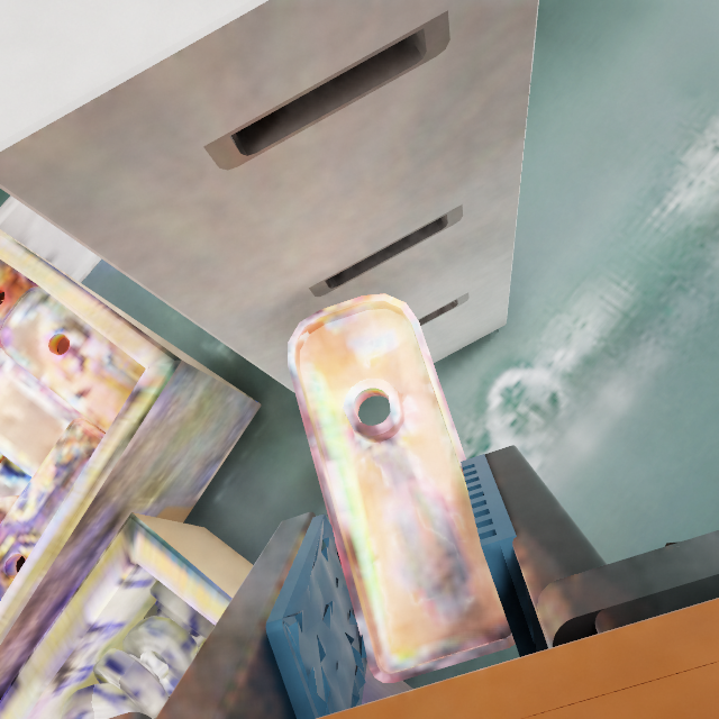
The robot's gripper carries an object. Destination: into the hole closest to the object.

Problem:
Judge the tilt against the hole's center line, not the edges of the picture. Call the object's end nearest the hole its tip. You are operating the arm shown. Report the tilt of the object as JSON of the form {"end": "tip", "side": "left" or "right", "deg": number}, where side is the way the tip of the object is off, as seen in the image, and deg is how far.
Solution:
{"end": "tip", "side": "right", "deg": 10}
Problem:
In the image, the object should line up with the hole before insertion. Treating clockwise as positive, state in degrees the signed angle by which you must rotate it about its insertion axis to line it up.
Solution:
-2°
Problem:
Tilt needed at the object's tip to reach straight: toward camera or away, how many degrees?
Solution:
Toward, 6°
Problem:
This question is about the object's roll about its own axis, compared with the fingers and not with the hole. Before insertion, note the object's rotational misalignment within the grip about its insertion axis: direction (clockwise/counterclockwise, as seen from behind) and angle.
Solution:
Clockwise, 3°
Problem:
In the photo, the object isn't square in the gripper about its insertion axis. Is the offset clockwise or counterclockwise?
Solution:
Clockwise
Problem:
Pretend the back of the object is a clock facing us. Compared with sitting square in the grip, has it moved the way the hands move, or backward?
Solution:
It has moved the way the hands move, 3°.
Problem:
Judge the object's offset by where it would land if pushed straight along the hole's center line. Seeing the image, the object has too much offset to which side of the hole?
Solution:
The left
